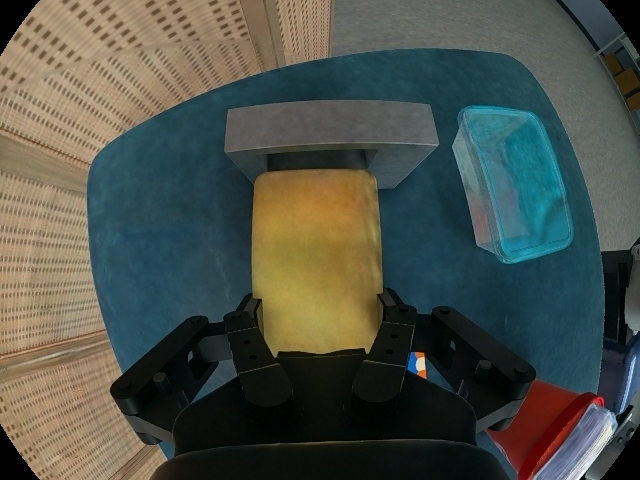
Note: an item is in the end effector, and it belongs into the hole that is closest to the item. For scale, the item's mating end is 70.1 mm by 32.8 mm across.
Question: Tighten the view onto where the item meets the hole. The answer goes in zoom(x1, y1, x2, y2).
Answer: zoom(190, 50, 520, 380)
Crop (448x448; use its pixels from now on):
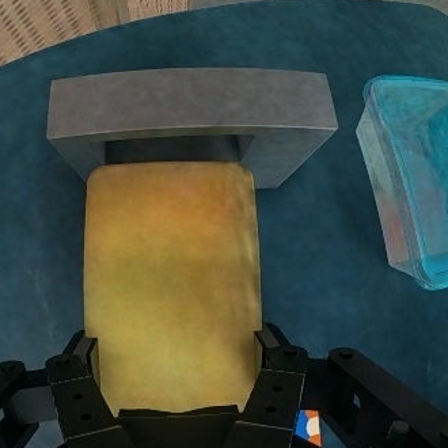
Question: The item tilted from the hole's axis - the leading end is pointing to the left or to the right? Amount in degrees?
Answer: 1° right
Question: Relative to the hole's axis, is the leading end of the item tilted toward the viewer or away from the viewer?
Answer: away
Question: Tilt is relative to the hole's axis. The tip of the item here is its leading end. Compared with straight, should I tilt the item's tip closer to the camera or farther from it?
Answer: Closer to the camera.
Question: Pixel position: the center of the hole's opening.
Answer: (172, 151)
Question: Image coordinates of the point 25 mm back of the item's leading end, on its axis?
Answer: (170, 227)
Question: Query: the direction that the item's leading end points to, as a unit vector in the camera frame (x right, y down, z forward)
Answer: [-0.04, -0.99, 0.15]
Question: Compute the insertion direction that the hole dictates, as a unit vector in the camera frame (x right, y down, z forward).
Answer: [-0.05, -1.00, 0.07]
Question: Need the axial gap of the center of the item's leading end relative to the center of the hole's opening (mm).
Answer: 12
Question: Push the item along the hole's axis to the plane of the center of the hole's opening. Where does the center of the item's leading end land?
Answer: (167, 151)
